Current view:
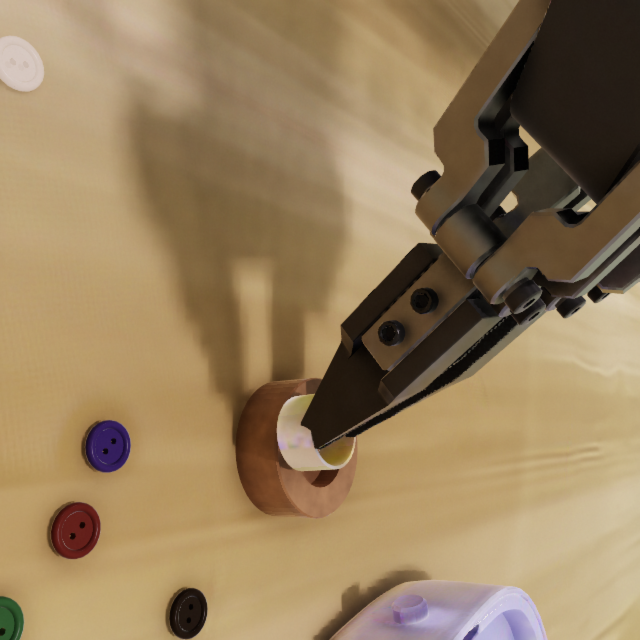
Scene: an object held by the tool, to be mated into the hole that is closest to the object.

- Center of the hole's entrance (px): (320, 446)
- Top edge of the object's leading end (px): (298, 396)
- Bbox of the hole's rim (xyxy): [296, 407, 342, 487]
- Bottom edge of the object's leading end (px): (303, 471)
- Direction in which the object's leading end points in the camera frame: [-0.80, 0.17, 0.58]
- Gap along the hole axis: 3.4 mm
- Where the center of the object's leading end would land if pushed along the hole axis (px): (290, 433)
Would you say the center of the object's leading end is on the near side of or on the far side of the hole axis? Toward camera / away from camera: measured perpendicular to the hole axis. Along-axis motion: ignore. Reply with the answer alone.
Near side
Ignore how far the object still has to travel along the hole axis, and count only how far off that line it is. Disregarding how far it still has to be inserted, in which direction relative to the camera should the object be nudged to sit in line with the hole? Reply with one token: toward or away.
away
